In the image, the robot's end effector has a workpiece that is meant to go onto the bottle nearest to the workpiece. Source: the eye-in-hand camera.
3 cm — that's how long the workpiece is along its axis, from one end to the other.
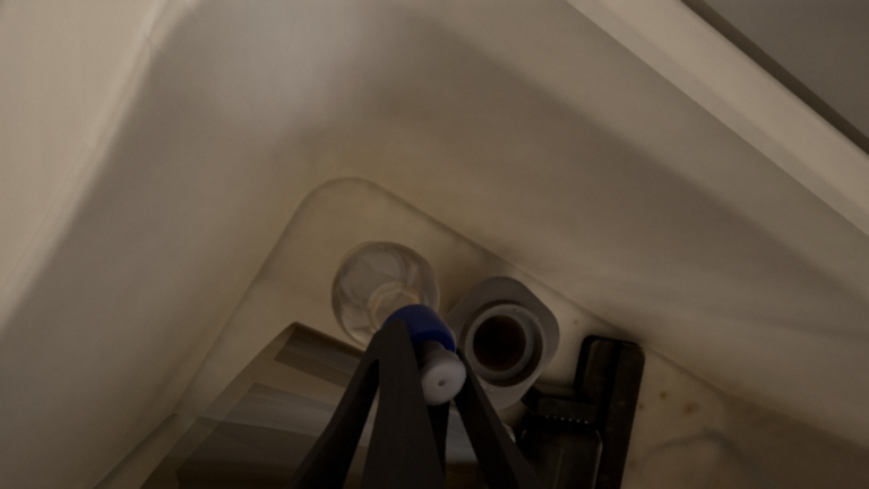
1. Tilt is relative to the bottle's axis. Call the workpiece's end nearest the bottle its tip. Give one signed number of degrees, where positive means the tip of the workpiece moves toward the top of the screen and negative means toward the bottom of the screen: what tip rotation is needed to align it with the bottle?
-18

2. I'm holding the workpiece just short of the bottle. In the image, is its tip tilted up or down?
Up

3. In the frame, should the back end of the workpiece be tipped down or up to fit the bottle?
up

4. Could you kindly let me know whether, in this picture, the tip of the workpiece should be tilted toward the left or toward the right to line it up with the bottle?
The tip should be tilted toward the right.

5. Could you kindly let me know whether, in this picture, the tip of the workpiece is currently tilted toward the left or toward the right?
The tip is tilted toward the left.

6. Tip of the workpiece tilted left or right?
Left

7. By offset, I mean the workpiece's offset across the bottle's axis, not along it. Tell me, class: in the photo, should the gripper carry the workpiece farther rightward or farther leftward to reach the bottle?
It should carry it farther leftward.

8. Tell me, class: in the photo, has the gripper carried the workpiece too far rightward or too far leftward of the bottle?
It has carried it too far rightward.

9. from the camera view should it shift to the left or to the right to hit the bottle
to the left

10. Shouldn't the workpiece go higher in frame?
Yes

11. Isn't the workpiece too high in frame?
No
